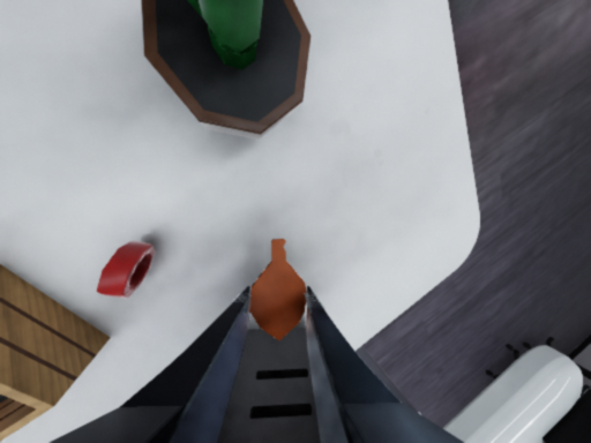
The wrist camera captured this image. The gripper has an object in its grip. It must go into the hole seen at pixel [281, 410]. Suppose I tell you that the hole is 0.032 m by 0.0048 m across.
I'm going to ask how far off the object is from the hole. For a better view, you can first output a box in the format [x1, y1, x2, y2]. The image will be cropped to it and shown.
[170, 203, 410, 443]
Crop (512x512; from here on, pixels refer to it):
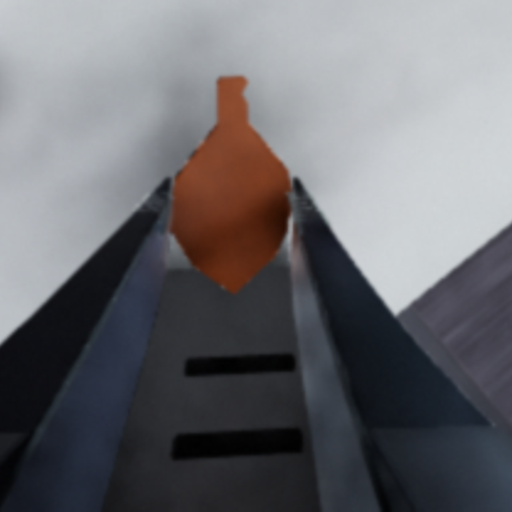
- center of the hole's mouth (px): [237, 443]
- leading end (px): [233, 290]
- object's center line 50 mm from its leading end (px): [232, 105]
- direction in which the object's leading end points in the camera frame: [0.01, 1.00, 0.02]

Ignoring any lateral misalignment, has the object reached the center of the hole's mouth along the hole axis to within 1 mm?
no
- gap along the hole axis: 28.3 mm
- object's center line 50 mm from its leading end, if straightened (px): [226, 122]
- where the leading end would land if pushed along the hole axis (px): [237, 367]

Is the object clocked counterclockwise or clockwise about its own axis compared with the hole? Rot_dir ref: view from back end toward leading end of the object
counterclockwise

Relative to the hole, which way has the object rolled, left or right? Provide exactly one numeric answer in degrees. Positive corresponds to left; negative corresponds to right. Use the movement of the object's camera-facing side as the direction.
-6.2

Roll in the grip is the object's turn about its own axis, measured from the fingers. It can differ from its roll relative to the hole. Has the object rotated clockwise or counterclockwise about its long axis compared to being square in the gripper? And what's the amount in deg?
counterclockwise, 6.9°

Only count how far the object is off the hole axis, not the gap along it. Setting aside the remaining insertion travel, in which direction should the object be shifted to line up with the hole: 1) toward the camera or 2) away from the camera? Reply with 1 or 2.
1

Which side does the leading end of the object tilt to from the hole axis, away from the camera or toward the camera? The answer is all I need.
toward

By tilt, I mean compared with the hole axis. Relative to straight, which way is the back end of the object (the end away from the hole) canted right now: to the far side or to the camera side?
Far side
